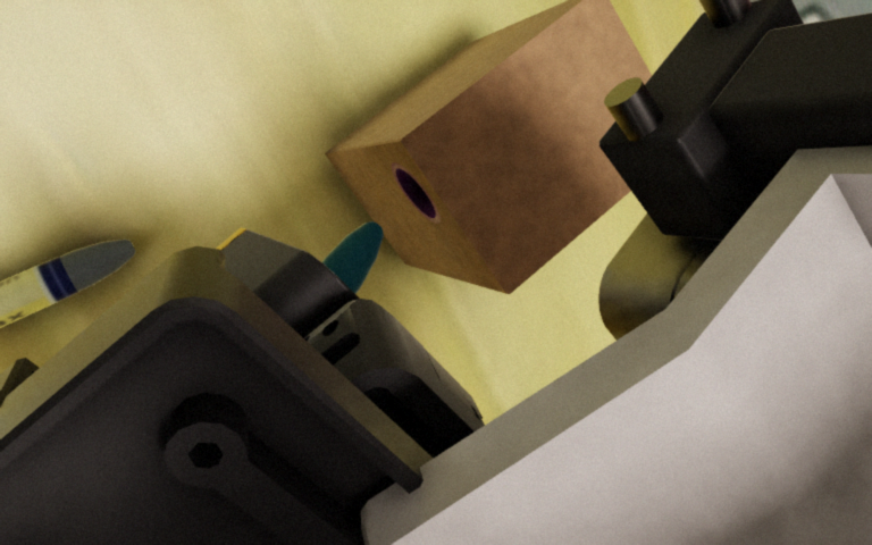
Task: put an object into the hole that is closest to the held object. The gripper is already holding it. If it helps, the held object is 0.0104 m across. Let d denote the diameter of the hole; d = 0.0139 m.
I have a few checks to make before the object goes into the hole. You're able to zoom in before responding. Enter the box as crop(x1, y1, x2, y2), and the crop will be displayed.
crop(330, 120, 490, 280)
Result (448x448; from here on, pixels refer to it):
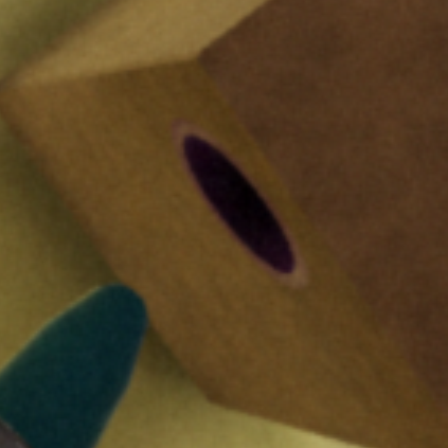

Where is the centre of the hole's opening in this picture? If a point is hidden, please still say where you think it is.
(238, 204)

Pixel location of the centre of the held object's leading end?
(129, 296)

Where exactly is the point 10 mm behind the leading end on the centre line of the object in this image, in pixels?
(59, 391)

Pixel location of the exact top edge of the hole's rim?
(184, 136)

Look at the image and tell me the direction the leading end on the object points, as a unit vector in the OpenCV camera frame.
[0.52, -0.77, 0.38]

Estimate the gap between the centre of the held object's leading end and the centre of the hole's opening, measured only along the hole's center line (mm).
11.8 mm

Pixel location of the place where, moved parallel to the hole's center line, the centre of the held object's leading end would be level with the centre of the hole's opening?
(241, 208)

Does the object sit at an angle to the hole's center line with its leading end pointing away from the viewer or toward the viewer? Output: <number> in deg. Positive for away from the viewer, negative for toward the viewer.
13

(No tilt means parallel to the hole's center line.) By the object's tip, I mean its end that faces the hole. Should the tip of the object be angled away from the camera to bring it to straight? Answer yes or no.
no
